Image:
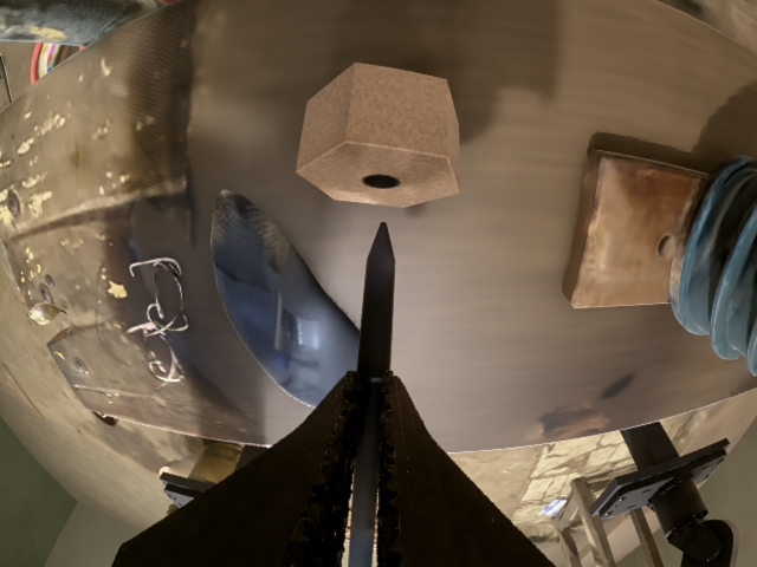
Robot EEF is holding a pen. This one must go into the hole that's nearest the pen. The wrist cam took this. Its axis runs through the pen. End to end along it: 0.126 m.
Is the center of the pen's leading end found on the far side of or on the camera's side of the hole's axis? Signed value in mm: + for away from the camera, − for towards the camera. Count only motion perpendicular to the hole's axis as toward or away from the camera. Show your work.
Leading end at [383, 223], hole at [380, 181]
Gap along the axis ≈ 14.0 mm
Pushed straight in, it lands at [386, 182]
Its miss has a component of 0.2 px away from the camera
Scale that way ≈ 1.14 px/mm
Offset = 0.2 / 1.14 = 0.2 mm
Answer: 0.2
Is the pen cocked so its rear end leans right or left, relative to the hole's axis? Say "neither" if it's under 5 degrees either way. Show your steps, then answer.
Leading end at [383, 223]
50 mm back along its center line: [372, 384]
If it were straight, that would be at [373, 381]
The difference has a component of 1.0 px left
At about 3.35 px/mm, that's 1.0 / 3.35 = 0.3 mm
Its rear end leans asin(0.3 / 50) = 0° that way
Answer: neither
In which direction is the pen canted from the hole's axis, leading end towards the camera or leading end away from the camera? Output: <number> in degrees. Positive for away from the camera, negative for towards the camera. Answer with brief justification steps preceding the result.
If it were straight, the pen would be seen about 75° from end-on
It's seen about 66° from end-on
Its rear end leans 75 - 66 = 9° towards the camera, so its leading end points away from the camera
Answer: 9
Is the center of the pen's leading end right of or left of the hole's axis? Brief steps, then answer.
Leading end at [383, 223], hole at [380, 181]
Gap along the axis ≈ 14.0 mm
Pushed straight in, it lands at [386, 182]
Its miss has a component of 5.2 px right
Scale that way ≈ 3.06 px/mm
Offset = 5.2 / 3.06 = 1.7 mm
Answer: right
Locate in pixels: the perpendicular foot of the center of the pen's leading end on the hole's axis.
[378, 222]
